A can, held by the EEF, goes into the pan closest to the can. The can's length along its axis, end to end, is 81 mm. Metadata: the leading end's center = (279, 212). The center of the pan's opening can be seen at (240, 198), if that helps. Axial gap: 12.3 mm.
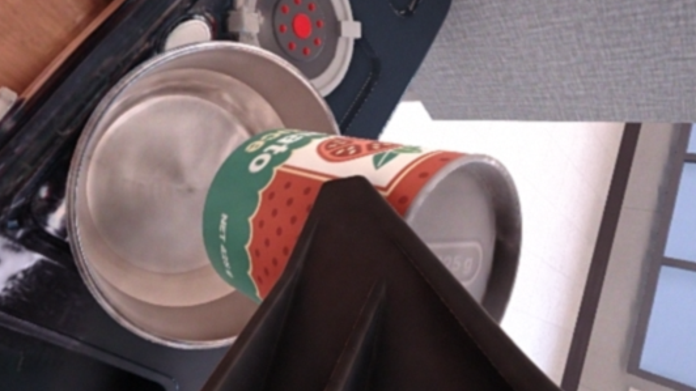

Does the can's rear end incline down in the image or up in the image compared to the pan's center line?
Down
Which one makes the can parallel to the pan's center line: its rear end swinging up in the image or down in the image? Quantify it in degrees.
3° up
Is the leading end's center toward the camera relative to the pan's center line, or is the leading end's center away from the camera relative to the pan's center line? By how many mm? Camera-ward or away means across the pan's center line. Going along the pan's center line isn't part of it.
11 mm away
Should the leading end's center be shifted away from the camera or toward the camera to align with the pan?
Toward
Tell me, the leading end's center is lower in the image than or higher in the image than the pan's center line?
Lower
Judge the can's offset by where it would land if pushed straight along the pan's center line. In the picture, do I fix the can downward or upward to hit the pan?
Fix it upward in the picture.
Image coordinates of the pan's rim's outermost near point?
(83, 157)
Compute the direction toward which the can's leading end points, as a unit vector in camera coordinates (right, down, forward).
[-0.68, -0.18, 0.71]
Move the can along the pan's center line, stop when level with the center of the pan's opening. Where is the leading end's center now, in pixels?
(261, 208)
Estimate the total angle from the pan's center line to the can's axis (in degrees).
3
